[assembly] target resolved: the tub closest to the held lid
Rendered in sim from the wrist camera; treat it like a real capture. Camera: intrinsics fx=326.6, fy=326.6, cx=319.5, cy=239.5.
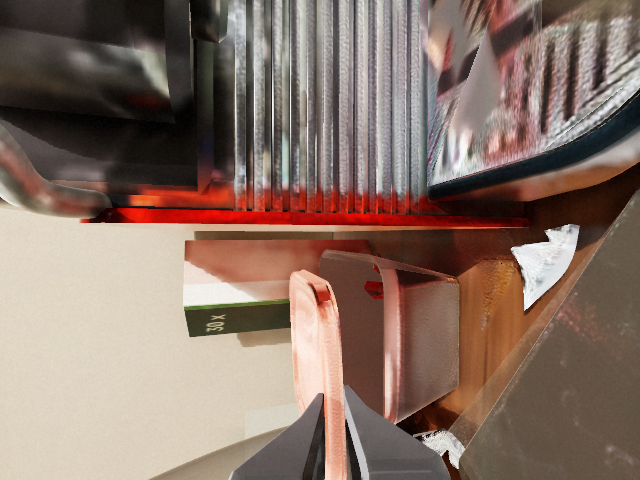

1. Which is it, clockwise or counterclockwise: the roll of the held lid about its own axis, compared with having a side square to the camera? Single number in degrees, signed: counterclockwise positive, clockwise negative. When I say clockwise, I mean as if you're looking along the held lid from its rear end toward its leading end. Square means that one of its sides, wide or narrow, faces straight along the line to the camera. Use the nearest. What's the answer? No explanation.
-21.1
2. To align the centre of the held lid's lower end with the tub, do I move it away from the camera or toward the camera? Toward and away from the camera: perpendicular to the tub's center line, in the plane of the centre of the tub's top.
toward
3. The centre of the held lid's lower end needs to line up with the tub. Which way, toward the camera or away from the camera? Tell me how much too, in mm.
toward, 7 mm
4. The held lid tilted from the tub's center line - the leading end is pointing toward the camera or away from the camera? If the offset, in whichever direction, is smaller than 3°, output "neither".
toward
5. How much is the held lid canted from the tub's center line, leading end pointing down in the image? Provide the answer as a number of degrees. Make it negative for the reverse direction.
-0.5
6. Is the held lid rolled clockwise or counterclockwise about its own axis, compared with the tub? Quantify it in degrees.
counterclockwise, 0.8°
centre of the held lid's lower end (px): (317, 357)
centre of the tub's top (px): (344, 327)
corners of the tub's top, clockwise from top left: (318, 247), (385, 255), (385, 452), (318, 371)
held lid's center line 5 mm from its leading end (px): (309, 358)
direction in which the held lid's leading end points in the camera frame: [0.97, -0.05, 0.23]
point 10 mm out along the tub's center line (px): (329, 328)
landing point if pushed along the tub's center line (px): (343, 354)
